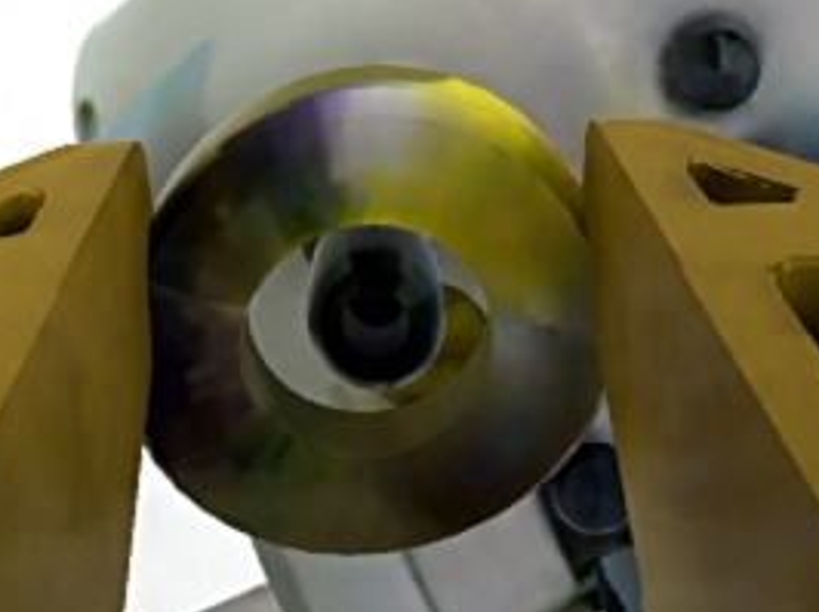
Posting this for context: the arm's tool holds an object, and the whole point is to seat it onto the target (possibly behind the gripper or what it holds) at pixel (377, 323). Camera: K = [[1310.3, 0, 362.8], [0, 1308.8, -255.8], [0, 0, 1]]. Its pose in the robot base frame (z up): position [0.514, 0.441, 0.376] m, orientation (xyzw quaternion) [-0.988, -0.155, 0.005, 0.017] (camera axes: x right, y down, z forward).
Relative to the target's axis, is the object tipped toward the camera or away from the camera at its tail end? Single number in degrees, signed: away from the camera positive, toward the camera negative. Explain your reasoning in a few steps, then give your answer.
Leading end at [362, 297]
10 mm back along its center line: [363, 384]
If it were straight, that would be at [361, 355]
The difference has a component of 30.3 px away from the camera
At about 15.34 px/mm, that's 30.3 / 15.34 = 2.0 mm
Its tail end leans asin(2.0 / 10) = 12° that way, so its leading end points toward the camera
=> 12
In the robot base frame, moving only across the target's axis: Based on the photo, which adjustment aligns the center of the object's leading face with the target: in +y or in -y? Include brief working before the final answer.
Move right ≈ 1.2 mm, along [0.95, 0.31, 0.00]
Move away from the camera ≈ 5.4 mm, along [0.31, -0.95, 0.00]
y: 1.2 × 0.31 + 5.4 × -0.95 = -4.8 mm
=> -y
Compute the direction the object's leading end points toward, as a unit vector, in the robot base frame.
[-0.07, 0.18, -0.98]
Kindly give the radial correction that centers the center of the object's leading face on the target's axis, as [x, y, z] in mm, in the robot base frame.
[2.8, -4.7, 0.0]
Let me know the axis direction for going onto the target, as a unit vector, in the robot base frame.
[0.00, 0.00, -1.00]
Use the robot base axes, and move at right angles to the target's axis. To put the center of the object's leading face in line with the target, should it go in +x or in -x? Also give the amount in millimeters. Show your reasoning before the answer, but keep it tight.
Move right ≈ 1.2 mm, along [0.95, 0.31, 0.00]
Move away from the camera ≈ 5.4 mm, along [0.31, -0.95, 0.00]
x: 1.2 × 0.95 + 5.4 × 0.31 = 2.8 mm
=> 2.8 mm +x
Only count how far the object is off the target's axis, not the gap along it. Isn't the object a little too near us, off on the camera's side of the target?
Yes
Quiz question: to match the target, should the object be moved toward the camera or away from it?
Away from it
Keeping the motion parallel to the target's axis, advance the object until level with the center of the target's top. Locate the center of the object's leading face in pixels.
[362, 255]
